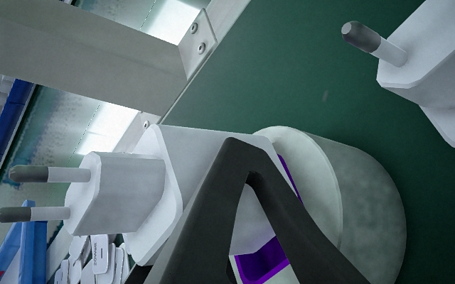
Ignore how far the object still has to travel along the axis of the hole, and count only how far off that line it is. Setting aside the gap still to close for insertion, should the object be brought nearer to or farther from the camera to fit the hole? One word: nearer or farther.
farther
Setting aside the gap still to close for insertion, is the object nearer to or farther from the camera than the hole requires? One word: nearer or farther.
nearer
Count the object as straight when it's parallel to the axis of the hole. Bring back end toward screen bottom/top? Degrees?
Toward screen top, 7°
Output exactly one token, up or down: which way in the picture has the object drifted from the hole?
up
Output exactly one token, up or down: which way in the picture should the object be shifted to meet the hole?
down
